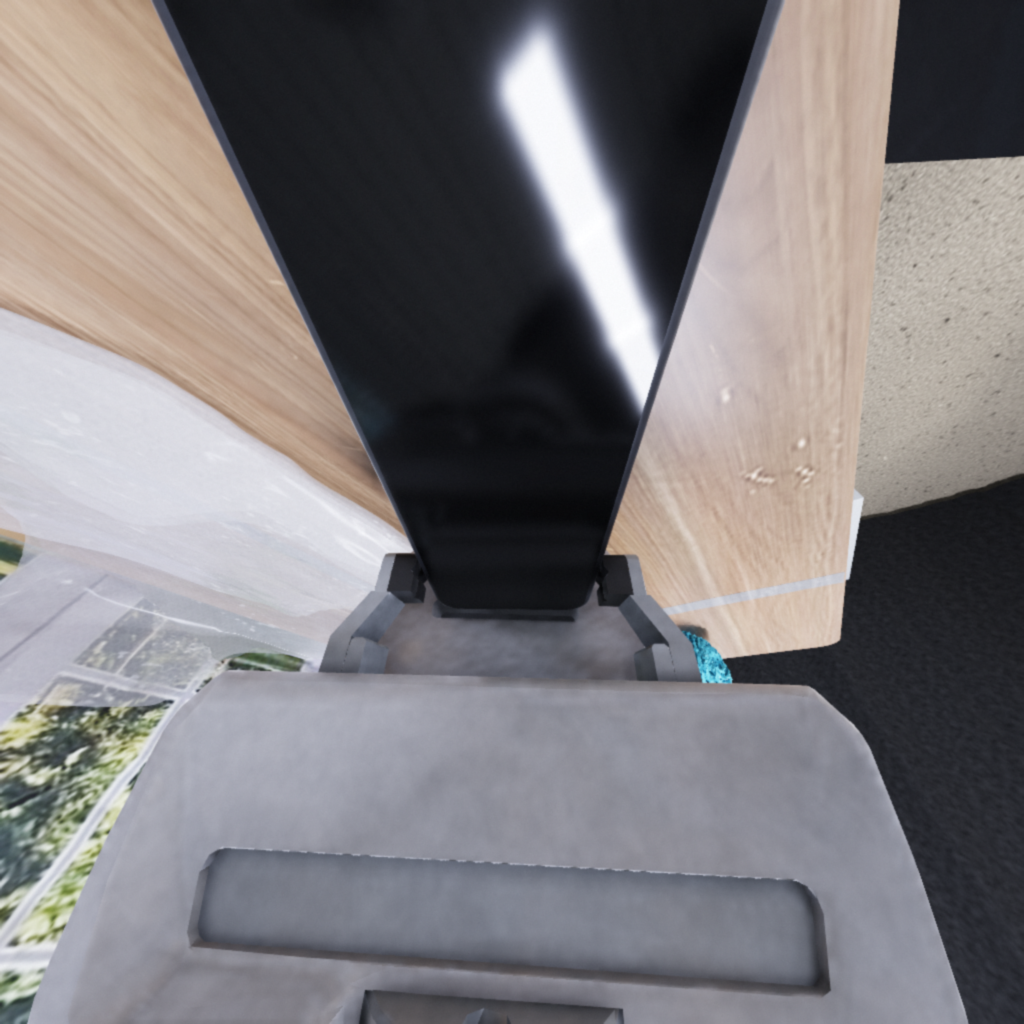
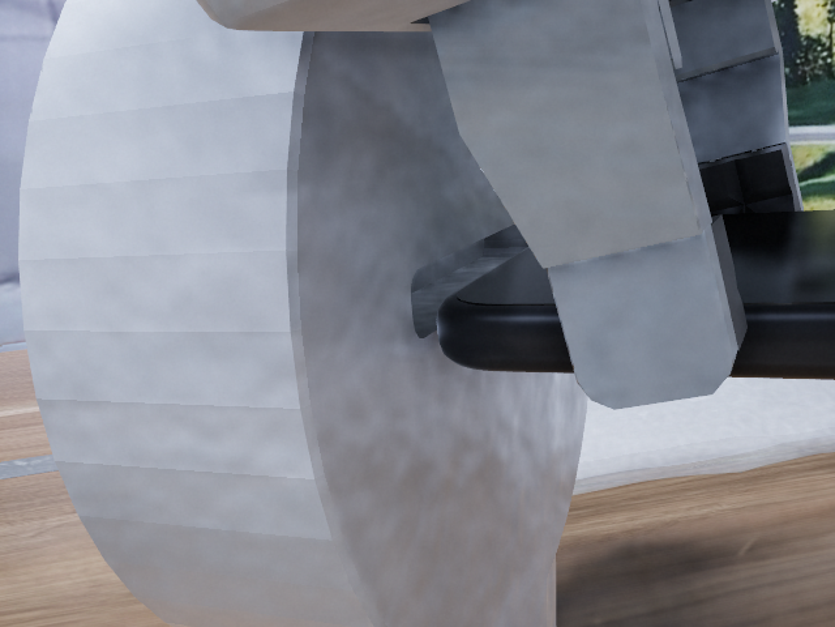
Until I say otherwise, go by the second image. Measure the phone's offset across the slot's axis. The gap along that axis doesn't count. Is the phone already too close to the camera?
Yes

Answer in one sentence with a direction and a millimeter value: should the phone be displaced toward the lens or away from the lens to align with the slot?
It should be displaced 4.0 mm away from the lens.

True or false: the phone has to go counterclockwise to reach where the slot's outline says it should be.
False.

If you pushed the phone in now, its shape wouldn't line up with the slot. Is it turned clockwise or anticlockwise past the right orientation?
It's turned anticlockwise past it.

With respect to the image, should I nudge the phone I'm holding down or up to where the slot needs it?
up

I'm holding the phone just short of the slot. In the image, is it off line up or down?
down

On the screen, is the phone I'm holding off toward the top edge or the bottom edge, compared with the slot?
bottom
